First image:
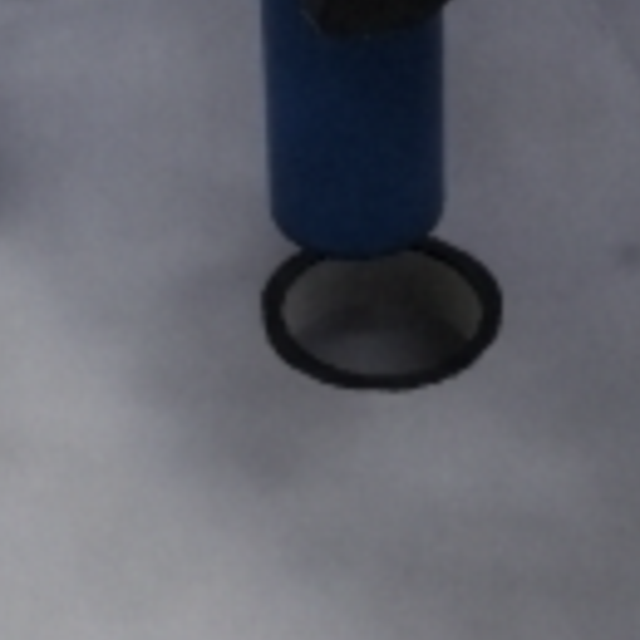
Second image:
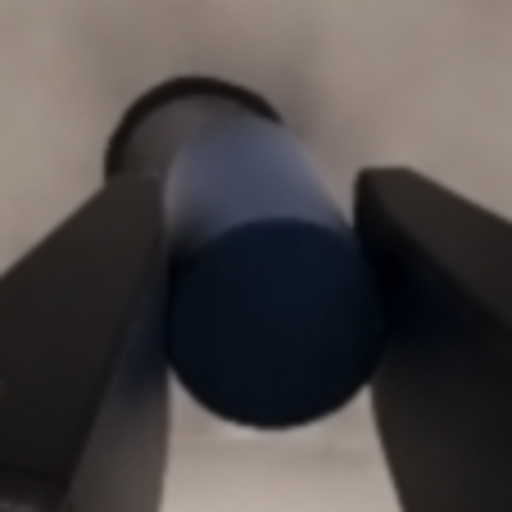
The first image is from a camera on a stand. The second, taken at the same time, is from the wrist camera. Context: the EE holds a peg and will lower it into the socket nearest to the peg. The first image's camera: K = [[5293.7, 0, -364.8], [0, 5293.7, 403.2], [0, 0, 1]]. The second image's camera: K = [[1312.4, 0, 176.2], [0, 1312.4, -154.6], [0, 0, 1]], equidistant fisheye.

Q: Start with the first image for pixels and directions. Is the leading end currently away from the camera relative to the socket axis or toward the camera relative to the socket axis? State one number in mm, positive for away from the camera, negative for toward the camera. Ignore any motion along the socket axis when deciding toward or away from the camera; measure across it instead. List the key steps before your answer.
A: The first image: leading end at (357, 202), socket at (381, 307)
The second image: leading end at (241, 188), socket at (201, 173)
Let g be the gap along the axis, d the offset away from the first image's camera, and s the offset to the right in the first image
s ≈ -2.4 mm
In the first image it looks 9.6 mm out along the axis: 0.73 g + 0.68 d = 9.6
In the second image it looks 3.9 mm across the axis (right is positive): 0.79 d - 0.61 s = 3.9
Solving: g = 10.3 mm, d = 3.1 mm
Answer: 3.1

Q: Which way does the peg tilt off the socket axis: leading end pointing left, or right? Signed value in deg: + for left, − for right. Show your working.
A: Leading end at (357, 202)
20 mm back along its center line: (352, 41)
If it were straight, that would be at (360, 34)
The difference has a component of 7.1 px left
At about 11.38 px/mm, that's 7.1 / 11.38 = 0.6 mm
Its back end leans asin(0.6 / 20) = 2° that way, so its leading end points right
Answer: -2

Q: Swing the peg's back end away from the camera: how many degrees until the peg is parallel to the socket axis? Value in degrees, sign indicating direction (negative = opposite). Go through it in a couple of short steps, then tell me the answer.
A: Leading end at (357, 202)
20 mm back along its center line: (352, 41)
If it were straight, that would be at (360, 34)
The difference has a component of 7.2 px toward the camera
At about 7.27 px/mm, that's 7.2 / 7.27 = 1.0 mm
Its back end leans asin(1.0 / 20) = 3° that way, so its leading end points away from the camera
Answer: 3
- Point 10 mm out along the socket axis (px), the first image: (383, 227)
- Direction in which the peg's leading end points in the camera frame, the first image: [0.12, 0.68, 0.72]
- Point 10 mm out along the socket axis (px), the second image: (205, 195)
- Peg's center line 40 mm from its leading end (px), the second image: (268, 294)
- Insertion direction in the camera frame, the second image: [-0.03, 0.00, 1.00]
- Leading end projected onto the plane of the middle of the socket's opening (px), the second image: (234, 165)
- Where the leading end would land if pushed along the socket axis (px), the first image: (355, 285)
